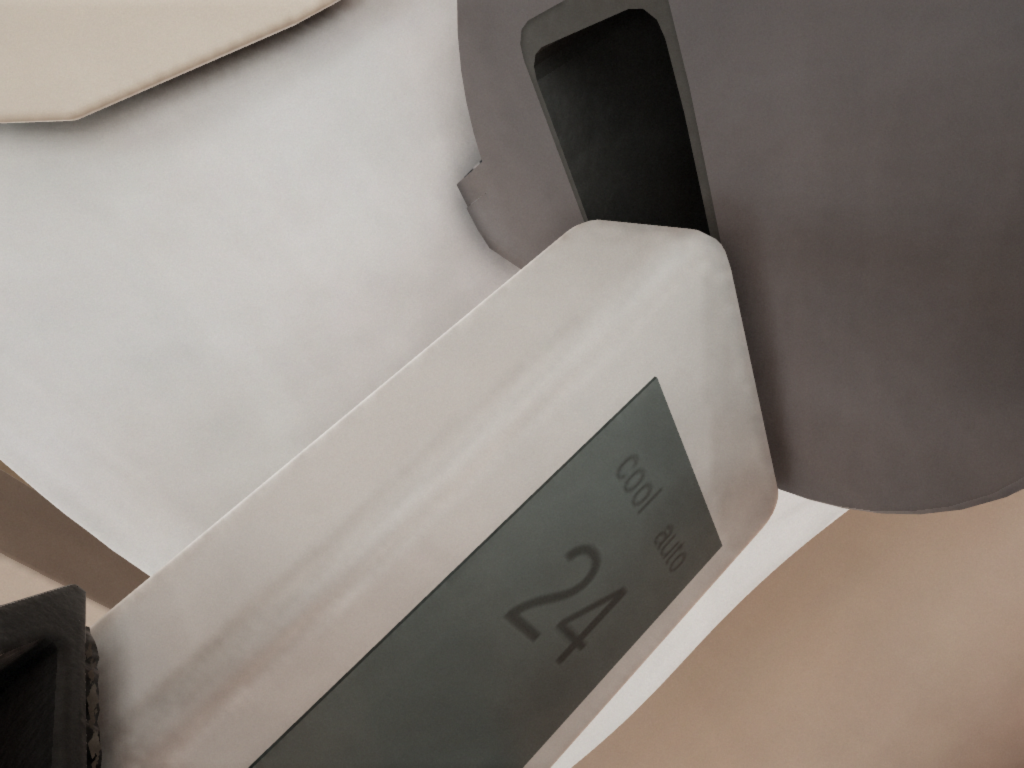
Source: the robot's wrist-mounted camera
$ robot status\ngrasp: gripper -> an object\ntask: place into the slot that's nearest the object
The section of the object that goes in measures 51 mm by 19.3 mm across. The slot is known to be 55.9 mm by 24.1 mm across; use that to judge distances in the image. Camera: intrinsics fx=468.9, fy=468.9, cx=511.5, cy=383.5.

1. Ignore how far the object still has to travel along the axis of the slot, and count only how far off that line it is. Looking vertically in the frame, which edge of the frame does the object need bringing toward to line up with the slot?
The top edge
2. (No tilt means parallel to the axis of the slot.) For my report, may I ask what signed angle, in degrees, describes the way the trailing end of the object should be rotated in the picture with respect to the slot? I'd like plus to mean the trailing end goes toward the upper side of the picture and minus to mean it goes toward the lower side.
+4°
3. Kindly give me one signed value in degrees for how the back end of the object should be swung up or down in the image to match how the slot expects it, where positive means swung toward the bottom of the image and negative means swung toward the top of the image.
-4°
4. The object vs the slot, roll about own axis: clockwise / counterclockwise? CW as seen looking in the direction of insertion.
clockwise
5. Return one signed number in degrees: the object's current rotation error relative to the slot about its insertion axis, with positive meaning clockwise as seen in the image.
2
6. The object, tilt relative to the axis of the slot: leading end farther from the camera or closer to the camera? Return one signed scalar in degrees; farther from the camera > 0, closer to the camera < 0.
1
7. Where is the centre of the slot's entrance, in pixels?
(648, 254)
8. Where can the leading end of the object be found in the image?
(704, 370)
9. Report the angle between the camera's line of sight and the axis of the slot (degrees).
59
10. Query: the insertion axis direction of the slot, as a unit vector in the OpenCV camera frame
[0.79, -0.60, 0.17]
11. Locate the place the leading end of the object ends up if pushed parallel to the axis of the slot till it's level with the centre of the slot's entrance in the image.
(728, 349)
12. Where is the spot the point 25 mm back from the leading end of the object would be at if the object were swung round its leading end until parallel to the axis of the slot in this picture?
(563, 486)
